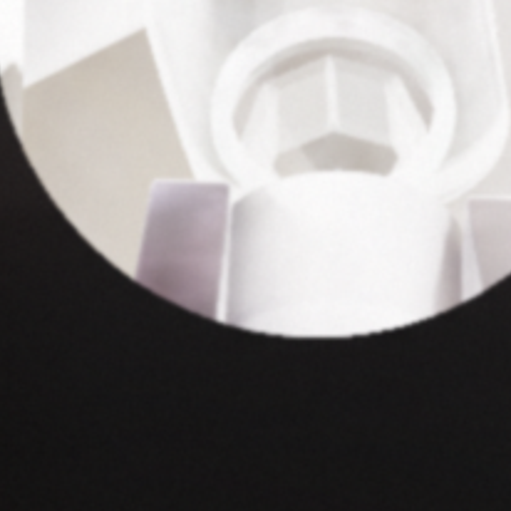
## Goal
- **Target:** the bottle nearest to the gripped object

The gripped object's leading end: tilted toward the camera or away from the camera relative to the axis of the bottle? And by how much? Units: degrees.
15.8 degrees toward

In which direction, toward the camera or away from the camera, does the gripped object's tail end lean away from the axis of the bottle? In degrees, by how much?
15.8 degrees away

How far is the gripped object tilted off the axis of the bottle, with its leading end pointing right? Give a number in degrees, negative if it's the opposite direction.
3.0

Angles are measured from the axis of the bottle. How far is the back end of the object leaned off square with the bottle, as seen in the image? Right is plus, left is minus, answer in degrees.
-3.0°
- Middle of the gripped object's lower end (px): [338, 247]
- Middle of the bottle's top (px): [337, 198]
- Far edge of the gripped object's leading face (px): [344, 318]
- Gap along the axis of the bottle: 8.0 mm
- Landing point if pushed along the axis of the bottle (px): [335, 195]
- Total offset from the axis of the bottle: 0.4 mm
